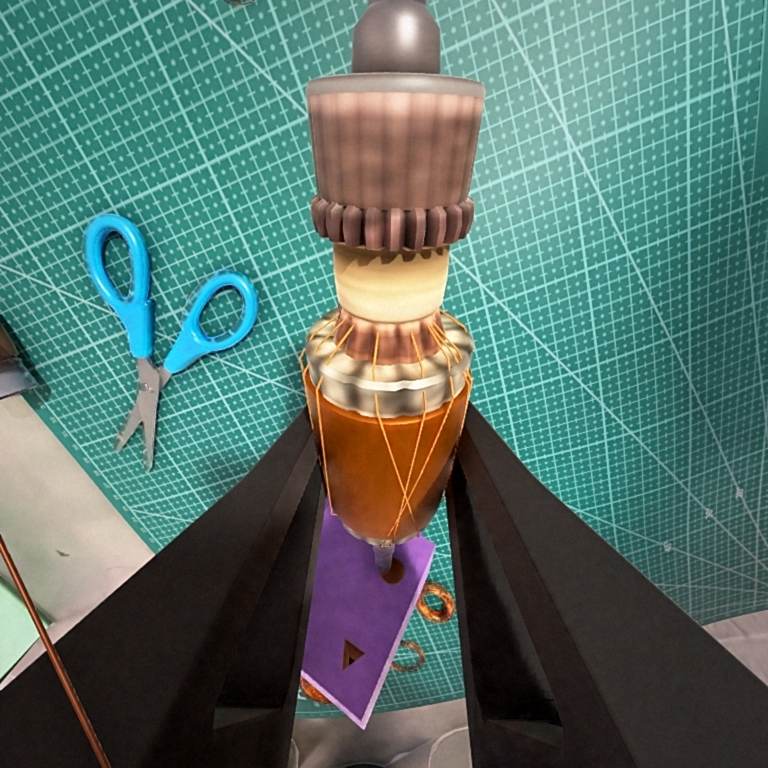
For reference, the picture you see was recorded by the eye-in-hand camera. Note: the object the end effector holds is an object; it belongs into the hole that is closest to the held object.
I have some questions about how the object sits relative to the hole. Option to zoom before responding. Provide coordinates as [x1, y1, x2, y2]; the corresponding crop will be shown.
[330, 520, 430, 620]
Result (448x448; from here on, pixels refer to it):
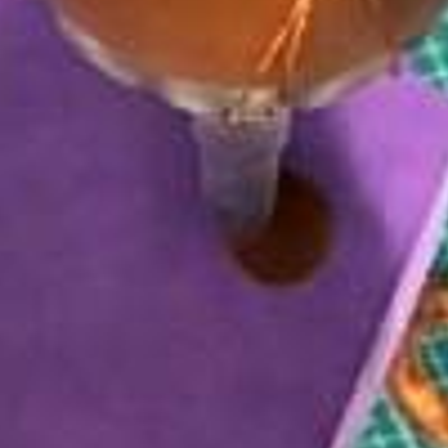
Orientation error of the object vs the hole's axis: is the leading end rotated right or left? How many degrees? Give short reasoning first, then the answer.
Leading end at (239, 200)
30 mm back along its center line: (242, 48)
If it were straight, that would be at (244, 40)
The difference has a component of 1.3 px left
At about 12.94 px/mm, that's 1.3 / 12.94 = 0.1 mm
Its tail end leans asin(0.1 / 30) = 0° that way
Answer: 0 degrees
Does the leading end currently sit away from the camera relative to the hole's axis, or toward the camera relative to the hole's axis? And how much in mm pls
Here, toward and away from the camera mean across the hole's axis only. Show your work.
Leading end at (239, 200), hole at (278, 225)
Gap along the axis ≈ 0.6 mm
Pushed straight in, it lands at (238, 202)
Its miss has a component of 19.9 px away from the camera
Scale that way ≈ 12.0 px/mm
Offset = 19.9 / 12.0 = 1.7 mm
Answer: away, 1.7 mm
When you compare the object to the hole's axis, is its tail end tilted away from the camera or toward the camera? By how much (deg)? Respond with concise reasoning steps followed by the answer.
If it were straight, the object would be seen about 21° from end-on
It's seen about 20° from end-on
Its tail end leans 21 - 20 = 1° toward the camera, so its leading end points away from the camera
Answer: toward, 1 degree
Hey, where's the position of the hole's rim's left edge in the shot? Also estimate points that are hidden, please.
(226, 221)
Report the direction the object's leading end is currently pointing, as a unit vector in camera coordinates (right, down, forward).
[-0.01, 0.77, 0.64]
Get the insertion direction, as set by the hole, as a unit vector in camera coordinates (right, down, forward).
[-0.02, 0.78, 0.63]
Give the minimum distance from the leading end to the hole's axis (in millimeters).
4.1 mm
